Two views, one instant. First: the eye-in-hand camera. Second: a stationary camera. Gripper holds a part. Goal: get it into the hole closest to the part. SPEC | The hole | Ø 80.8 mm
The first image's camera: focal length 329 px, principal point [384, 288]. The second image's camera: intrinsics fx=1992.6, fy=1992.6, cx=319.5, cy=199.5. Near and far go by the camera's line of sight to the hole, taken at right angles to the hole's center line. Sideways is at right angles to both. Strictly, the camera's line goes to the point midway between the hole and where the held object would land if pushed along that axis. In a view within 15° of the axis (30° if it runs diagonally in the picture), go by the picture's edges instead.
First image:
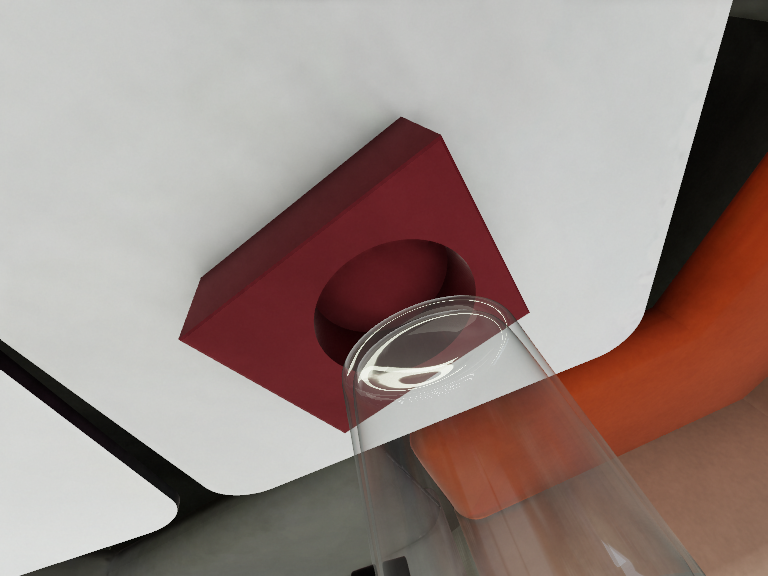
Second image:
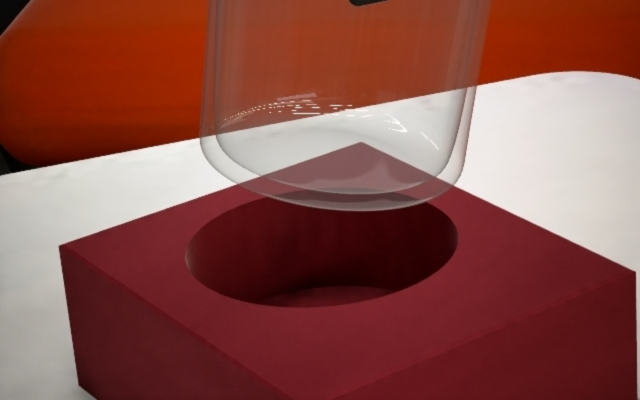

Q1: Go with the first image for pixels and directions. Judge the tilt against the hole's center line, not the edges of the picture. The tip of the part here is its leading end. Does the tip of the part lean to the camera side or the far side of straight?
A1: It leans to the camera side, by 10°.

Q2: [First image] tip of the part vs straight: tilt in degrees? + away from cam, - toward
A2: -10°

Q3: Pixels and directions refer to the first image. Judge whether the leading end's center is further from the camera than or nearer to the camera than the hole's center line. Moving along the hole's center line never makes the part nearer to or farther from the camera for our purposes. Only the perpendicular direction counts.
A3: further

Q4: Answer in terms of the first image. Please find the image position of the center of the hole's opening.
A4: [398, 315]

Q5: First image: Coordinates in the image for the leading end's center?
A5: [427, 353]

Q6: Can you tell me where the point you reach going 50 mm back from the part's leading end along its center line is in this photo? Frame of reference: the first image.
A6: [479, 475]

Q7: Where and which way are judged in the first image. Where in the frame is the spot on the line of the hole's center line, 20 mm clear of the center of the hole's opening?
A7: [411, 343]

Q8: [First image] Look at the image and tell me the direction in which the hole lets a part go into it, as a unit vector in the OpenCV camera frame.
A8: [-0.25, -0.55, 0.80]

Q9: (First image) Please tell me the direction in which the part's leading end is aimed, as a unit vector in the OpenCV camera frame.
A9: [-0.26, -0.69, 0.68]

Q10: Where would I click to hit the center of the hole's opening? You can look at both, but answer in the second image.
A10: [321, 243]

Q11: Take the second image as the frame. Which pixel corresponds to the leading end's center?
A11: [330, 162]

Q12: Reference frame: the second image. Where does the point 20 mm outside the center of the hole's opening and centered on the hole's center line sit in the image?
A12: [316, 182]

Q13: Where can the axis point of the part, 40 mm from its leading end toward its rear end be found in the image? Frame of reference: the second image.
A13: [345, 33]

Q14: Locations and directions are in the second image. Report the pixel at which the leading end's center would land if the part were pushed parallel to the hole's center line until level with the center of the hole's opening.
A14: [335, 233]

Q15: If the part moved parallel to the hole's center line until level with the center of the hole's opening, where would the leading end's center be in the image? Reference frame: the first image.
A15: [410, 320]
